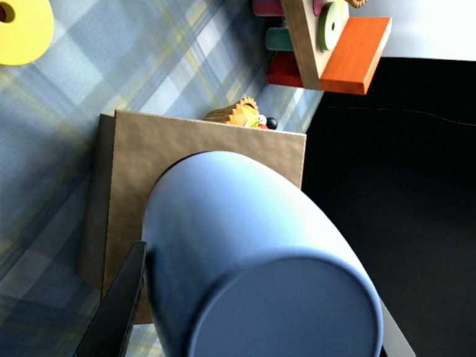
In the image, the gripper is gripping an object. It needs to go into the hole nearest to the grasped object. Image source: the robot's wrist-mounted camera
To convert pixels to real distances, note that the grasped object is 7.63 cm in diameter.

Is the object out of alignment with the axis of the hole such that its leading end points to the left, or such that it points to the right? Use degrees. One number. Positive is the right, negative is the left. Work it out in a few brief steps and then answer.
Leading end at [217, 222]
50 mm back along its center line: [238, 258]
If it were straight, that would be at [251, 248]
The difference has a component of 12.8 px to the left
At about 2.4 px/mm, that's 12.8 / 2.4 = 5.3 mm
Its back end leans asin(5.3 / 50) = 6° that way, so its leading end points to the right
Answer: 6

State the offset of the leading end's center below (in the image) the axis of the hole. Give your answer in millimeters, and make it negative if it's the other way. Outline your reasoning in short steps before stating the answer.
Leading end at [217, 222], hole at [212, 219]
Gap along the axis ≈ 10.4 mm
Pushed straight in, it lands at [213, 218]
Its miss has a component of 0.9 px toward the top of the picture
Scale that way ≈ 1.75 px/mm
Offset = 0.9 / 1.75 = 0.5 mm
Answer: -0.5

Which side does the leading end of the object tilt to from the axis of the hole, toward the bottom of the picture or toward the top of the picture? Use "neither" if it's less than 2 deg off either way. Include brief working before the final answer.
Leading end at [217, 222]
50 mm back along its center line: [238, 258]
If it were straight, that would be at [251, 248]
The difference has a component of 8.8 px toward the bottom of the picture
At about 2.48 px/mm, that's 8.8 / 2.48 = 3.5 mm
Its back end leans asin(3.5 / 50) = 4° that way, so its leading end points toward the top of the picture
Answer: Up
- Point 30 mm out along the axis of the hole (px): [228, 232]
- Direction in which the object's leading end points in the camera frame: [-0.22, -0.15, 0.96]
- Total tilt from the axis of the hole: 7 deg
